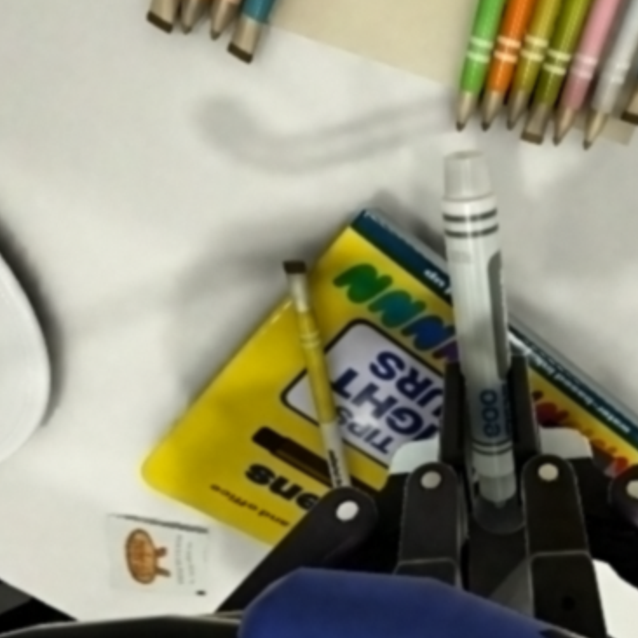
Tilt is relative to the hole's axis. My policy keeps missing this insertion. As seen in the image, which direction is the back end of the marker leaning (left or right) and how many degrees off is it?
Left, 6 degrees

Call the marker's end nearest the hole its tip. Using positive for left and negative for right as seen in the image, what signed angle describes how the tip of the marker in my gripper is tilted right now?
-6°

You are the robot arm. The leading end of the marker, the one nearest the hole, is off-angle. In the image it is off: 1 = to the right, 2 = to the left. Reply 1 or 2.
1

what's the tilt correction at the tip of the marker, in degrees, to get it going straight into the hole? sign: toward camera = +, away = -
-7°
